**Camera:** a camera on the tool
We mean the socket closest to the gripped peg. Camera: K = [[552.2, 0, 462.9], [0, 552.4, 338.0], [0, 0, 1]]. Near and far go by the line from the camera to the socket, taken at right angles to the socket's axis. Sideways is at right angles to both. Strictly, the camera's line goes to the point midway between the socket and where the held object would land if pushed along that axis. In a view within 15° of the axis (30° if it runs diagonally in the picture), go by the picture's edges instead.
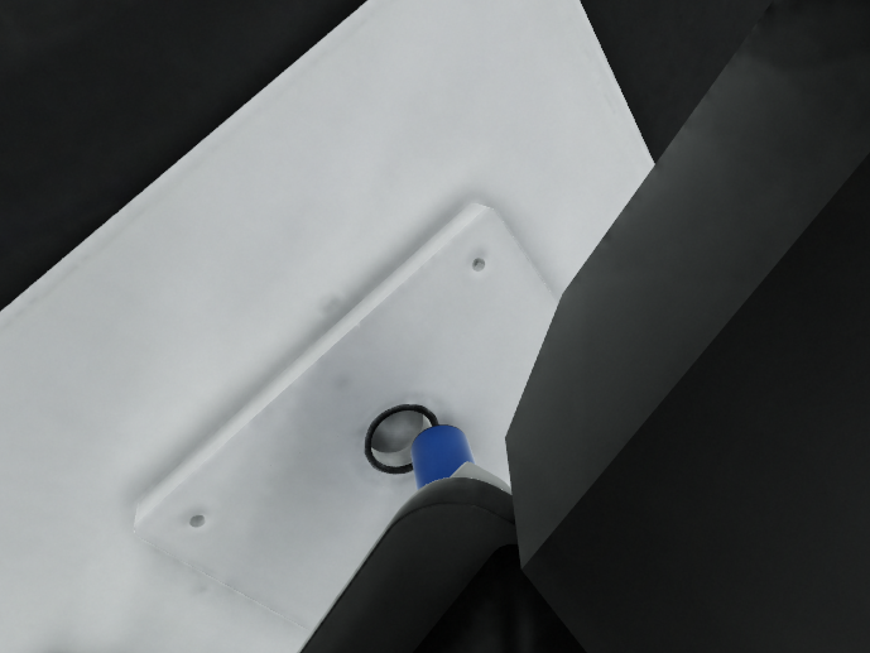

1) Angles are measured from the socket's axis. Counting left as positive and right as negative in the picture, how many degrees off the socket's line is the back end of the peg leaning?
13°
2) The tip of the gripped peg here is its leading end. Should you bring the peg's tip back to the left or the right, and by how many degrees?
The left, 13°
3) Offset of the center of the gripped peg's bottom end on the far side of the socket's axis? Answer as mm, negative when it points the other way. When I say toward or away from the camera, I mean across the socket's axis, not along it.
7
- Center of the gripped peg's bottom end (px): (439, 447)
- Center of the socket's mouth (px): (402, 439)
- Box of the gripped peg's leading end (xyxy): [410, 423, 468, 471]
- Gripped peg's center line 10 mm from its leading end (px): (445, 472)
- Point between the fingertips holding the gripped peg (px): (458, 500)
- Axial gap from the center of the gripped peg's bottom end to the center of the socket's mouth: 2 mm
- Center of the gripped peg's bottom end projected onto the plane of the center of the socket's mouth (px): (436, 443)
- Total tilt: 13 deg
